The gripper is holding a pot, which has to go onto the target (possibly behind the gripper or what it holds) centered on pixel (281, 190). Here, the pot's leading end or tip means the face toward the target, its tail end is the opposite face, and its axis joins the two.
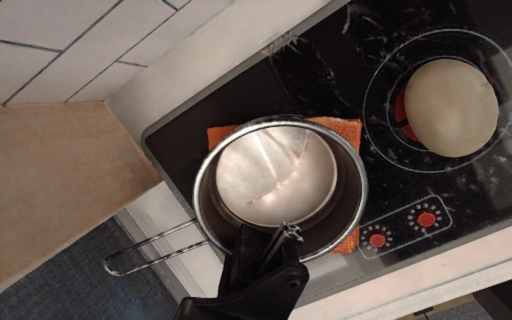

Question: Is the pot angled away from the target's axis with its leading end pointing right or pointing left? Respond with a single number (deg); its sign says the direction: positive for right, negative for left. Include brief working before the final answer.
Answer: Leading end at (275, 178)
20 mm back along its center line: (278, 195)
If it were straight, that would be at (273, 189)
The difference has a component of 6.0 px right
At about 1.68 px/mm, that's 6.0 / 1.68 = 3.6 mm
Its tail end leans asin(3.6 / 20) = 10° that way, so its leading end points left
So: -10
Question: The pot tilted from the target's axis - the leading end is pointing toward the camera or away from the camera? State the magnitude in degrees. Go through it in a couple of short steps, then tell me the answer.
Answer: Leading end at (275, 178)
20 mm back along its center line: (278, 195)
If it were straight, that would be at (273, 189)
The difference has a component of 5.0 px away from the camera
At about 1.56 px/mm, that's 5.0 / 1.56 = 3.2 mm
Its tail end leans asin(3.2 / 20) = 9° that way, so its leading end points toward the camera
So: Toward, 9°
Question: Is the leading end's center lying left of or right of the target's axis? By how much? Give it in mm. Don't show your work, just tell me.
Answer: Left, 5.3 mm
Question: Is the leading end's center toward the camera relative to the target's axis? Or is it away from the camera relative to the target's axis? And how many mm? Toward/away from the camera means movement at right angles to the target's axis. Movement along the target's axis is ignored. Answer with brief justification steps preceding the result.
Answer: Leading end at (275, 178), target at (281, 190)
Gap along the axis ≈ 16.8 mm
Pushed straight on, it lands at (277, 171)
Its miss has a component of 18.5 px toward the camera
Scale that way ≈ 1.28 px/mm
Offset = 18.5 / 1.28 = 14.5 mm
So: Toward, 14.5 mm
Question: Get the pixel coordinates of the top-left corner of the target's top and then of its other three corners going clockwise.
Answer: (204, 122), (360, 115), (354, 255), (218, 251)
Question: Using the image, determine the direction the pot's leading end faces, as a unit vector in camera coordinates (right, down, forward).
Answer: [-0.03, -0.42, 0.90]
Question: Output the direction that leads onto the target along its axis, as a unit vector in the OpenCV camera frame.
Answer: [0.13, -0.25, 0.96]
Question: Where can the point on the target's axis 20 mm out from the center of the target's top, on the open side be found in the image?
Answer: (280, 201)
